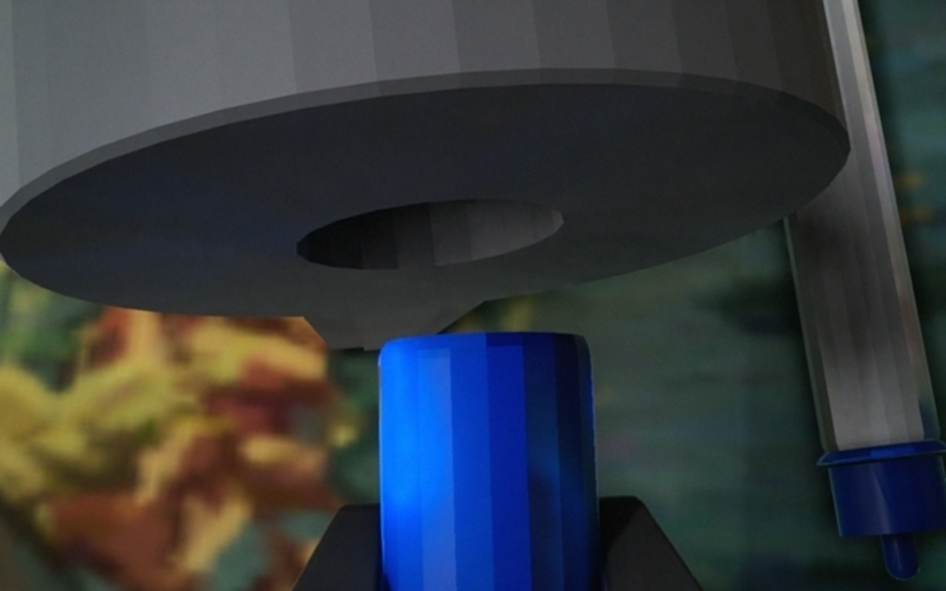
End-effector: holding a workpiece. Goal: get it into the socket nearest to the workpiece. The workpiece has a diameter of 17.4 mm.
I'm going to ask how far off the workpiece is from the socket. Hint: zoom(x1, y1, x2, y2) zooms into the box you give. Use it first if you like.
zoom(190, 0, 730, 540)
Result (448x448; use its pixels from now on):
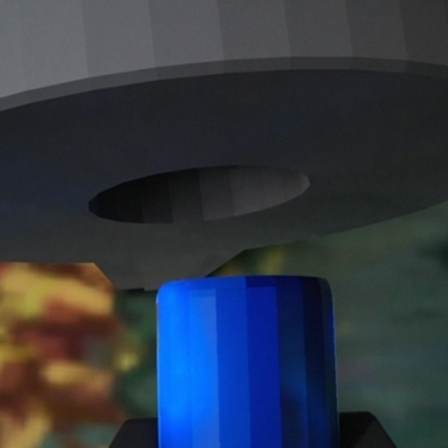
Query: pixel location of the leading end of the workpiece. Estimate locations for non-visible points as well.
(244, 283)
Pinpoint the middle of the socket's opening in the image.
(199, 197)
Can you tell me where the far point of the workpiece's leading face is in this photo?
(243, 290)
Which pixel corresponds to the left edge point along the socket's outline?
(88, 210)
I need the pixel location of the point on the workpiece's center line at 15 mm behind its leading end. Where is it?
(249, 437)
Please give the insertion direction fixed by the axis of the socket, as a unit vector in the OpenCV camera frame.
[-0.12, -0.98, 0.18]
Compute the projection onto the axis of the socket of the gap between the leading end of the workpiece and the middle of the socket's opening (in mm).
9 mm
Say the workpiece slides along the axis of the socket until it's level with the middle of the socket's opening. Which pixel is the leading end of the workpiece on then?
(233, 198)
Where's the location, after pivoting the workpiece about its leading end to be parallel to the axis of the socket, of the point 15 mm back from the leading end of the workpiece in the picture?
(262, 436)
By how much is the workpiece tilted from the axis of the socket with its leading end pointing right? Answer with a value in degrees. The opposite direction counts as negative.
5
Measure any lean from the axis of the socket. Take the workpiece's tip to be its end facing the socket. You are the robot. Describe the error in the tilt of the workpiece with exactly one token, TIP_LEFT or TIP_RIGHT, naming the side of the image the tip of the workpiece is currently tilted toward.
TIP_RIGHT
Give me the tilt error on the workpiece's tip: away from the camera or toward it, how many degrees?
Toward the camera, 3°
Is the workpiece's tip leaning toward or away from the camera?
It's leaning toward the camera.
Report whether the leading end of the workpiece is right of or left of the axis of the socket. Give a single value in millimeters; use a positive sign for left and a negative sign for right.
-3
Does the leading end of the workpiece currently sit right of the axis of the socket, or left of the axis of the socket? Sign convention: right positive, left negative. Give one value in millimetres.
3
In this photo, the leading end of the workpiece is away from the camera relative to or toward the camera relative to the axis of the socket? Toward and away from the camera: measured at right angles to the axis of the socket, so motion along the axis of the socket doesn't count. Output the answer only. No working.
away
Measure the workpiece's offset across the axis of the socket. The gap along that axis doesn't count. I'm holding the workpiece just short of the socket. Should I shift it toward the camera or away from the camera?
I should shift it toward the camera.
